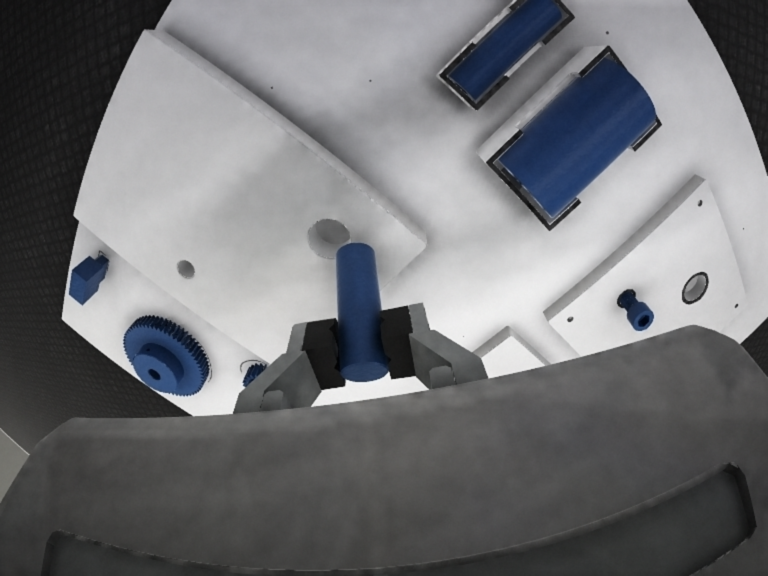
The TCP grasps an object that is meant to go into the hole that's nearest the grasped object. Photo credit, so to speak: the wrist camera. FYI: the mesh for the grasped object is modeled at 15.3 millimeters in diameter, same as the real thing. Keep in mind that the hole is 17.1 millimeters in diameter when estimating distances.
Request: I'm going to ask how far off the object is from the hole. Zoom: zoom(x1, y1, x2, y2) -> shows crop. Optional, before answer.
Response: zoom(220, 180, 450, 410)
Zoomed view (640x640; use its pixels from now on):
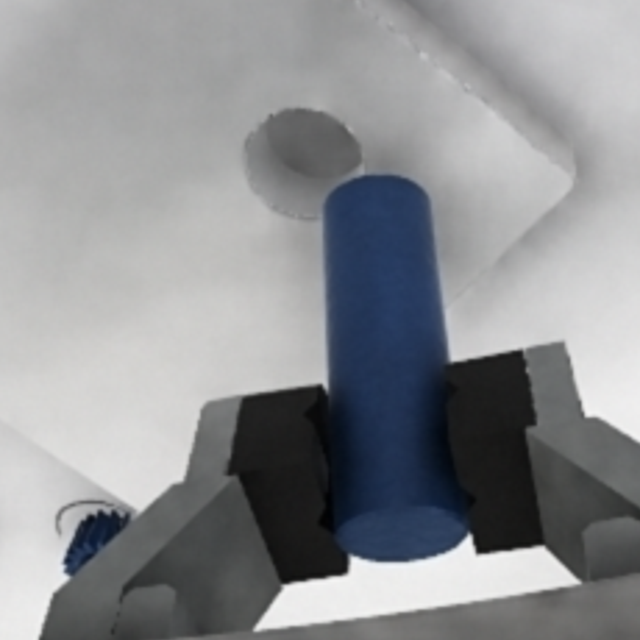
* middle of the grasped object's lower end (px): (376,209)
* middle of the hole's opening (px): (303,165)
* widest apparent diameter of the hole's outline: 121 px
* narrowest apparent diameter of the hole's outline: 108 px
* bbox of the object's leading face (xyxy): [321, 171, 431, 244]
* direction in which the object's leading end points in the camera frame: [-0.10, -0.81, 0.58]
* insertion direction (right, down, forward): [0.05, -0.53, 0.85]
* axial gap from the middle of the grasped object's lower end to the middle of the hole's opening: 0.0069 m
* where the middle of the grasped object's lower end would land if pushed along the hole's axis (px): (382,187)
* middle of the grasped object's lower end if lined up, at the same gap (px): (294,186)

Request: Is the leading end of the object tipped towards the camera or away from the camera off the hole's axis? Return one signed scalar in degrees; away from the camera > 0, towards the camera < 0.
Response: -18

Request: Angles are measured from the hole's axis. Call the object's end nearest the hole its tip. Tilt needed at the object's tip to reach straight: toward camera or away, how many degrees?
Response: Away, 18°

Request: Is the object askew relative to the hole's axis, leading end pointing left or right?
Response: left
